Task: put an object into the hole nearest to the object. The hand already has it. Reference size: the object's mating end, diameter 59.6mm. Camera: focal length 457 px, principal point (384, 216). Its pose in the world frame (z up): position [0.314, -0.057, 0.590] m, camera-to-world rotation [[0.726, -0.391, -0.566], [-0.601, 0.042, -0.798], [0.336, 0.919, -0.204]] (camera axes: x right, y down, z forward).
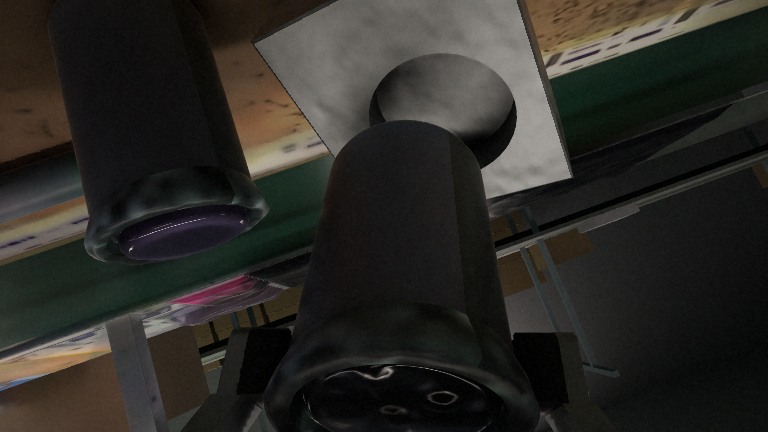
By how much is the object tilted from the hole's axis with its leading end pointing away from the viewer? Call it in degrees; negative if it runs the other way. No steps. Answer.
+5.0
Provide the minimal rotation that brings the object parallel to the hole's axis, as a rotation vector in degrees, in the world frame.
[0, -5, 5]
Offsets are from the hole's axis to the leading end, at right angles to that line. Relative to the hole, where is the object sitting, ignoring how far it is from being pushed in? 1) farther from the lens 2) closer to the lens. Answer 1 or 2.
1
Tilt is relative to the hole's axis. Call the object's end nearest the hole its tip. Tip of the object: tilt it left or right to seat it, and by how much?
Right by 5.1°
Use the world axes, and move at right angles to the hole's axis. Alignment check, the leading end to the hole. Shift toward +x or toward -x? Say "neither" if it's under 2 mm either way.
+x
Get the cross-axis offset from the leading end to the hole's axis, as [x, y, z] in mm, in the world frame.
[17.0, 1.0, -0.9]
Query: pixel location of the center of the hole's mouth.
(440, 122)
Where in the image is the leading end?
(405, 182)
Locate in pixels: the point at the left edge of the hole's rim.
(368, 113)
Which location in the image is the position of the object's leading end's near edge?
(412, 118)
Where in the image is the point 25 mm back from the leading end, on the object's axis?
(404, 225)
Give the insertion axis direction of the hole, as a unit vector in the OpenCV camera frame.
[0.15, -0.72, 0.68]
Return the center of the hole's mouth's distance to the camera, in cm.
19.4 cm
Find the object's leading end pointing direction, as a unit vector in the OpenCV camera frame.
[0.05, -0.67, 0.74]
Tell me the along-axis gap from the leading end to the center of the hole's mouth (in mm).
24.9 mm
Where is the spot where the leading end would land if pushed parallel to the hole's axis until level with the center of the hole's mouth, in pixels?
(411, 144)
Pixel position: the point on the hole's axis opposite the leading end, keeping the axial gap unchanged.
(436, 160)
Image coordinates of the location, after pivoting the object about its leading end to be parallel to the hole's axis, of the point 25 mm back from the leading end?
(397, 228)
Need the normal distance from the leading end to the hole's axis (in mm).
17.1 mm
